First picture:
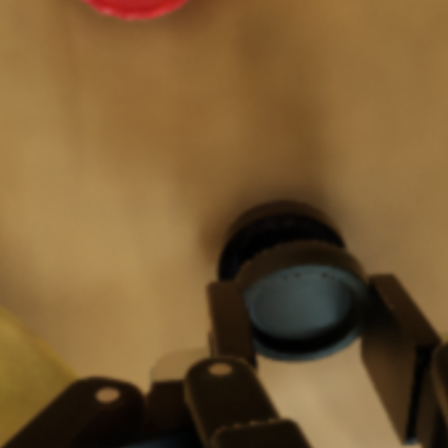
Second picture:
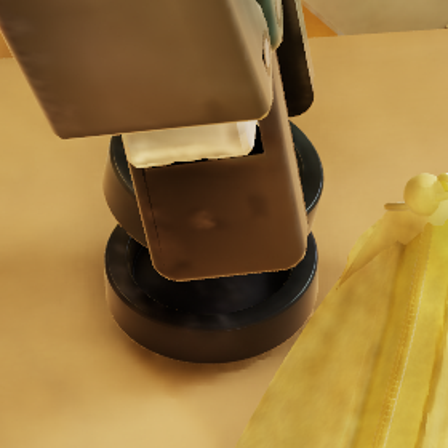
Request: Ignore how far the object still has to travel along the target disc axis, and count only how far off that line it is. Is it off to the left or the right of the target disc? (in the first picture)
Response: right
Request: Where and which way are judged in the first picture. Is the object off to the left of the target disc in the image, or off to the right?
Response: It's off to the right.
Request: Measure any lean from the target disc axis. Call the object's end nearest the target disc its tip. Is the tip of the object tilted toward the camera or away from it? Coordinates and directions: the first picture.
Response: toward
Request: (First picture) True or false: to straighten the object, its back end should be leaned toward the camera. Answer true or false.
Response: true
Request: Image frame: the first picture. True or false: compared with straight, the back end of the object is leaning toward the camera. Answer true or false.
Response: false
